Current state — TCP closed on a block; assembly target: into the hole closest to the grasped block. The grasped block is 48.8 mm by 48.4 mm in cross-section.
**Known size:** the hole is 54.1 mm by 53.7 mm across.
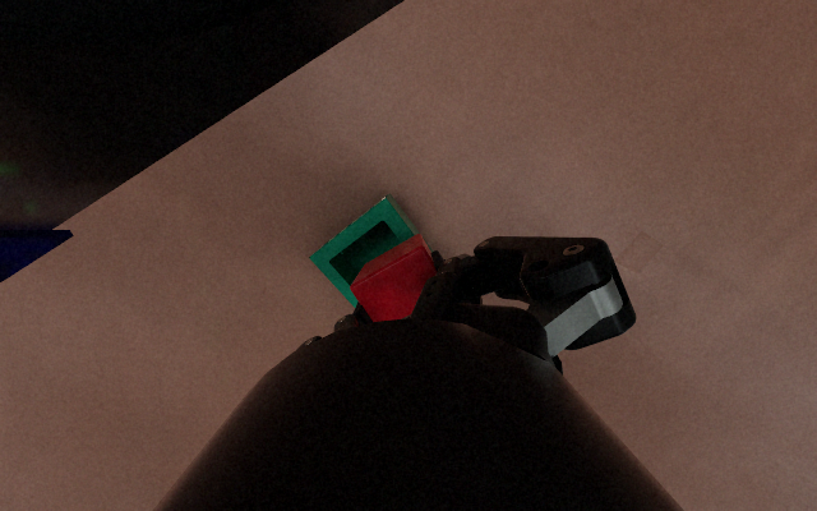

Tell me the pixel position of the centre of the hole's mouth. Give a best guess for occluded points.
(377, 268)

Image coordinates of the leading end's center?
(407, 275)

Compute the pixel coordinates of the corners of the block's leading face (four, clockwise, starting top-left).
(363, 264), (419, 232), (450, 286), (396, 315)

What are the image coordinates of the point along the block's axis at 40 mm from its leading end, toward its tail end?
(406, 295)

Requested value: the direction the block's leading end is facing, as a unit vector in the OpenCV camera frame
[0.01, -0.23, 0.97]

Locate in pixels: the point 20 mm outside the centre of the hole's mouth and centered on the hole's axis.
(373, 278)

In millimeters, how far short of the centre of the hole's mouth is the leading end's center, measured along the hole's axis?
Hard to tell from this far: about 0 to 14 mm. A closer look would help.

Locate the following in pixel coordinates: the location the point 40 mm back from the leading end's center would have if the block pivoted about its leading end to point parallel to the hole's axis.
(406, 301)

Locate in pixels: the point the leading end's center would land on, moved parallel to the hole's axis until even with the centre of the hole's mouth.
(407, 273)

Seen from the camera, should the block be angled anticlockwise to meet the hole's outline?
Yes

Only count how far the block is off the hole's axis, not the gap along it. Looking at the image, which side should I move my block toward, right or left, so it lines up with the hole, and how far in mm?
Left, 23.6 mm

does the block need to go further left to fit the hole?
yes

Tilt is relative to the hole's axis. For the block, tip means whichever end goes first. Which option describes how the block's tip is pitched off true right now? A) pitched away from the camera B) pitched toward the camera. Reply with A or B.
A

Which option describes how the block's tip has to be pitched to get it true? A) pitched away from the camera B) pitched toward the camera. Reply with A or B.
B
